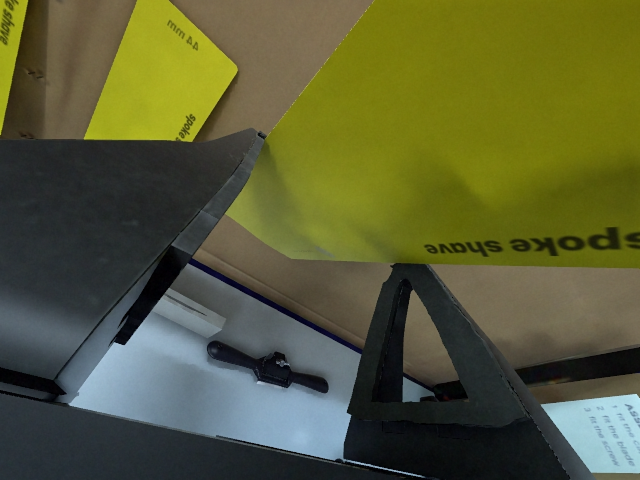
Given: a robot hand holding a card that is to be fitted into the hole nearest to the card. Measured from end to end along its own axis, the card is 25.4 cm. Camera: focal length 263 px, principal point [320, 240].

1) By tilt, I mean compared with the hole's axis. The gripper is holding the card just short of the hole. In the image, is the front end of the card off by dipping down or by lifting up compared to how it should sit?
up

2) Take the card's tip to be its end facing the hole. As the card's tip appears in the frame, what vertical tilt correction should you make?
Tip tilted down

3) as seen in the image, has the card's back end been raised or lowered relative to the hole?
it's been lowered.

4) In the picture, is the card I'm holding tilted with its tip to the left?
No

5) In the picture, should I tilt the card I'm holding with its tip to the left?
Yes

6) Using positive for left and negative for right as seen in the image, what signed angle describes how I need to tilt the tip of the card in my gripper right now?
7.1°
